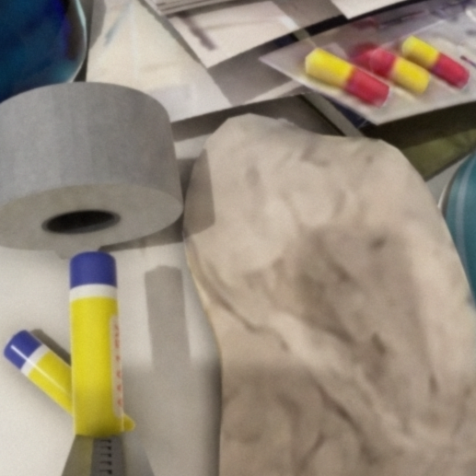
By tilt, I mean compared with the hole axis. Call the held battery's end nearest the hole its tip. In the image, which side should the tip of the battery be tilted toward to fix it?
Left
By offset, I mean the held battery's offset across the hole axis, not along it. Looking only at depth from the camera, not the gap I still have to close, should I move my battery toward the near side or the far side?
Toward the far side.
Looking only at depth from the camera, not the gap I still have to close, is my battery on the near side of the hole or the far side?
It's on the near side.
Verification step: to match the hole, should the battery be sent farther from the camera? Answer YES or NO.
YES
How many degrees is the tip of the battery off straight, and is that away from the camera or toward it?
7°, away from the camera
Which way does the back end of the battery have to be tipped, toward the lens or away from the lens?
Away from the lens
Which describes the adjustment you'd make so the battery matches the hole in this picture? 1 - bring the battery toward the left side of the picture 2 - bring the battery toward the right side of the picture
1
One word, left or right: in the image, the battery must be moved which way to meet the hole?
left
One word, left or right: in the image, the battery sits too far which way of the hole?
right
